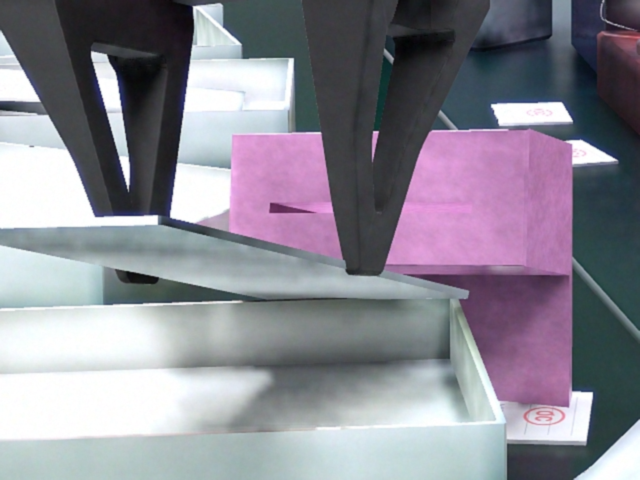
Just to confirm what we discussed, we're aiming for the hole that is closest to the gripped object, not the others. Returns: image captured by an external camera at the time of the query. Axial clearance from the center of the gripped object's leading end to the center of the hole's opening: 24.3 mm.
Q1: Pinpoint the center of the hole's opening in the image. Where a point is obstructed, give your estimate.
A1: (369, 207)

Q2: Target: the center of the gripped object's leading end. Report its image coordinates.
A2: (368, 295)

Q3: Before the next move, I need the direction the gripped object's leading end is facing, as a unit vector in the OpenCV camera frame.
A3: [0.46, 0.12, 0.88]

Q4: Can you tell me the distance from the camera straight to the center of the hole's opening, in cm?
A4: 71.5 cm

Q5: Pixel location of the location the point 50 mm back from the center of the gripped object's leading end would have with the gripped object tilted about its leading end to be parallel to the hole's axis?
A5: (292, 284)

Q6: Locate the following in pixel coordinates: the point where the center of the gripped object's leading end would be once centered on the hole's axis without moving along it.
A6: (335, 199)

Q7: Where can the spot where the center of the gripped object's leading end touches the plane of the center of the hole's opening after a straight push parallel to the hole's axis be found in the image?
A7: (401, 300)

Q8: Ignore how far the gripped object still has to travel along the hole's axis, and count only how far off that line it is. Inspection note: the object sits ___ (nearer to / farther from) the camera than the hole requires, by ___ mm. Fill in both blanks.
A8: Nearer to, 14.6 mm

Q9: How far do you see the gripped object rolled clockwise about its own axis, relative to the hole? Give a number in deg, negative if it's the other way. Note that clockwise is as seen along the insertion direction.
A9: -1

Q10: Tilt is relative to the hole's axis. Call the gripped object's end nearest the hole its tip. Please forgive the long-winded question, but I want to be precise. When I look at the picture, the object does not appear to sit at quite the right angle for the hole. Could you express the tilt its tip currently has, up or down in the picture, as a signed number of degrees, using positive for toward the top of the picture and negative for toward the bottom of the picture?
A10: -2°

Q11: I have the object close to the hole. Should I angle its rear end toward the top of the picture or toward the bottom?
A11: Bottom

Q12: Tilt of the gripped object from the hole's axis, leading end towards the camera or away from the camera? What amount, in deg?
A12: towards, 5°

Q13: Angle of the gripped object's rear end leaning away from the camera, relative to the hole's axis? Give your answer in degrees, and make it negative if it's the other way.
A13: 5
